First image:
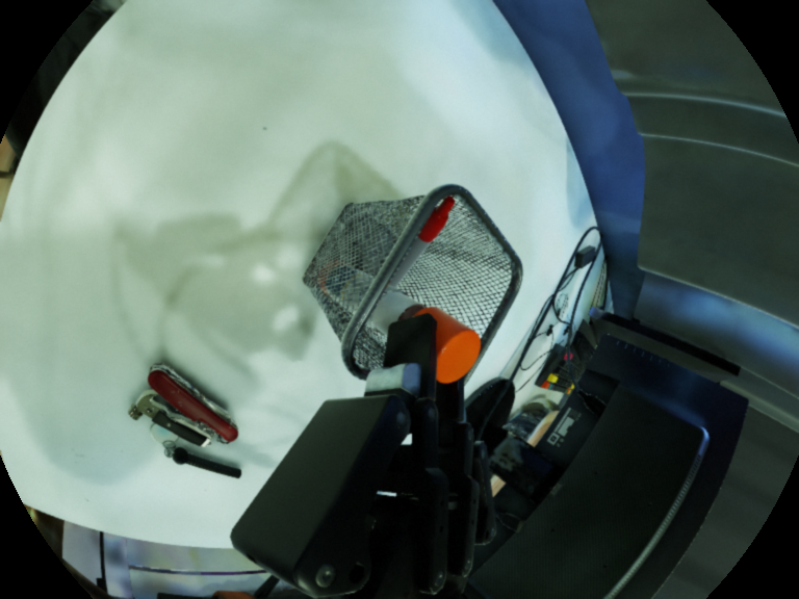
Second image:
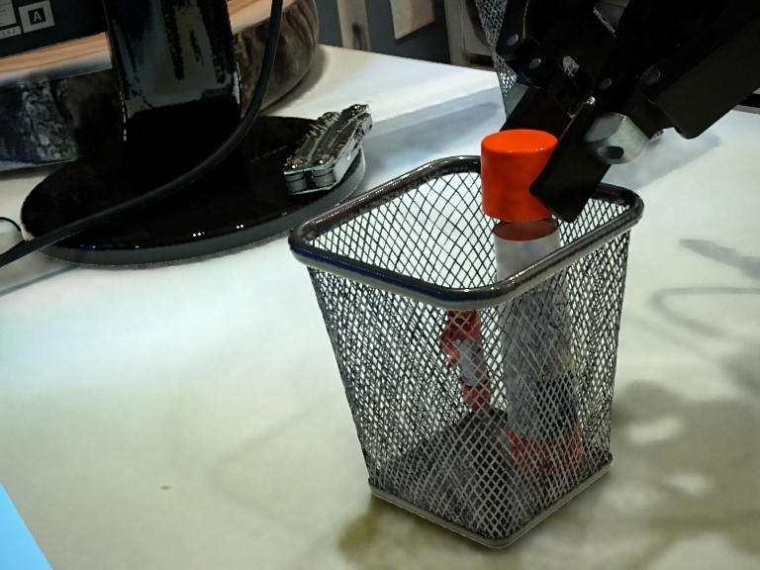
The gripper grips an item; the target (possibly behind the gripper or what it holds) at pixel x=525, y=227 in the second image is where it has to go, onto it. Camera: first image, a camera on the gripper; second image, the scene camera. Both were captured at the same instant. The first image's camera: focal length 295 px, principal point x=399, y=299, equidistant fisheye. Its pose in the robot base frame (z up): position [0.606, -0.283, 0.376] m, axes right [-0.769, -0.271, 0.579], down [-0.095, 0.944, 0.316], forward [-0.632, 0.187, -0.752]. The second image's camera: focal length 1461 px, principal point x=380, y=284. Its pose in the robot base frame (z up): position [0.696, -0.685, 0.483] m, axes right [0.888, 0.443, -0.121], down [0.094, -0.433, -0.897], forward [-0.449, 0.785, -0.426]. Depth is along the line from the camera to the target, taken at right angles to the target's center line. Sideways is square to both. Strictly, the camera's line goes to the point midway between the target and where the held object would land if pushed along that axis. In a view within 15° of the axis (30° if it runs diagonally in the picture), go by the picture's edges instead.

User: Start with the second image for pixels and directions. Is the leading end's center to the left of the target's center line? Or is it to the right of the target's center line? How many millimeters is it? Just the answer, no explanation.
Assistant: Left, 1.4 mm
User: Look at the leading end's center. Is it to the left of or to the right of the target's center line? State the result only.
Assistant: Left
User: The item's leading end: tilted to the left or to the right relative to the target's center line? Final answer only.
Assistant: Left
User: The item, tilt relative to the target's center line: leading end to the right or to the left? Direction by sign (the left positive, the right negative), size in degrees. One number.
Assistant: 4
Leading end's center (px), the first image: x=425, y=332
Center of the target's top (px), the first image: x=413, y=326
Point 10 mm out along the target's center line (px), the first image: x=426, y=334
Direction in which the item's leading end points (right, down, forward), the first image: [-0.53, -0.37, 0.77]
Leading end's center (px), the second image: x=520, y=208
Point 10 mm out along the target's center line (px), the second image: x=523, y=201
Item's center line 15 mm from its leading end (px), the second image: x=519, y=168
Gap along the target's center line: 7.0 mm
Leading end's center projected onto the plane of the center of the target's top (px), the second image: x=521, y=226
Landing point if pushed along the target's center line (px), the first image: x=416, y=326
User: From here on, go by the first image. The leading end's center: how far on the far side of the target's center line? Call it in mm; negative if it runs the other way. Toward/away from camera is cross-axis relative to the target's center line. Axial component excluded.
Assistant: 1.6
